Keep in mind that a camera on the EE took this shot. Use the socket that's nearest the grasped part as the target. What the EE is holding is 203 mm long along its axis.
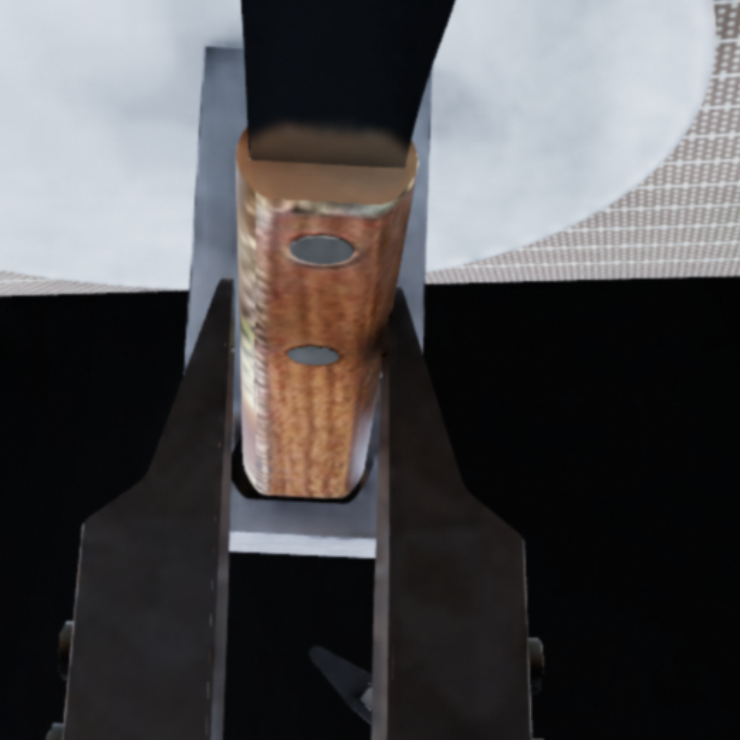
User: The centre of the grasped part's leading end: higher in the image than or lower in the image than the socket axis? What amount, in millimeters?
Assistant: lower, 2.7 mm
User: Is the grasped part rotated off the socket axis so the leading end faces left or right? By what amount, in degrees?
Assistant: right, 0.8°
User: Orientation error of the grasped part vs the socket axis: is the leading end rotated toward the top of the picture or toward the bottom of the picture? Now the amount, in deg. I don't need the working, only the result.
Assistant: down, 6.6°
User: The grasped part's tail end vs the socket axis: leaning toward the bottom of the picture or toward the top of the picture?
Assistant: up
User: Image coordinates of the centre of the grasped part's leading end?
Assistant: [303, 463]
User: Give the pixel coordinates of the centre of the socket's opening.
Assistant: [299, 449]
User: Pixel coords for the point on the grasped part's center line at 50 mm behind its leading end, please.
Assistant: [312, 353]
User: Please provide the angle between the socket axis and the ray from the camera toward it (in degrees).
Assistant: 9.9°
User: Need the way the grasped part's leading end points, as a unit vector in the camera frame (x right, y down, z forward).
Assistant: [-0.05, 0.24, 0.97]
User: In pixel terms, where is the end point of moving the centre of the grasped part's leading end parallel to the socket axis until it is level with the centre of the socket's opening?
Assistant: [303, 465]
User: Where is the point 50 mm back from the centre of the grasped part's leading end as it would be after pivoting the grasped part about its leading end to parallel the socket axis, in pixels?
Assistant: [318, 399]
